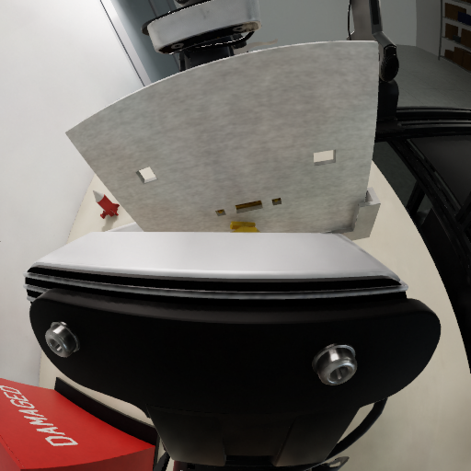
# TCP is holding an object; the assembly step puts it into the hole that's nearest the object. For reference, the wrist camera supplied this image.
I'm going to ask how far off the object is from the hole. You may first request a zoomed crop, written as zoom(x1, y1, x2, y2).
zoom(190, 150, 290, 250)
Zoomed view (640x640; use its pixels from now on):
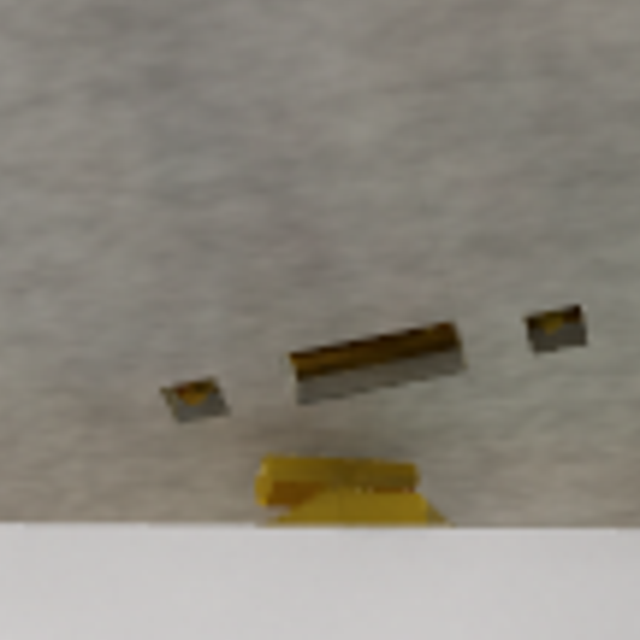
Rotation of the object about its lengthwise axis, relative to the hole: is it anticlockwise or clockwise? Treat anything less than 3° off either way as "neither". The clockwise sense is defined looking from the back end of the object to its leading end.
clockwise
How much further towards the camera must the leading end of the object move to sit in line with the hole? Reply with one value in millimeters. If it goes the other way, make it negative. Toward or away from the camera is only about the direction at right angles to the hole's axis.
10.9
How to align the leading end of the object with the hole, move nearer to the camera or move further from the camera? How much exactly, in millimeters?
nearer, 10.9 mm
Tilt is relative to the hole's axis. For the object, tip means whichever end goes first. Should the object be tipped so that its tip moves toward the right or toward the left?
Its tip should move toward the right.
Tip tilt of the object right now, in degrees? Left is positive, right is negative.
+6°
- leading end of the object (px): x=335, y=470
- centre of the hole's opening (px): x=373, y=365
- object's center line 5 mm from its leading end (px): x=340, y=501
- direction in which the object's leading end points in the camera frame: [-0.12, -0.79, 0.60]
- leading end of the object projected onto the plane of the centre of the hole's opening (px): x=332, y=426
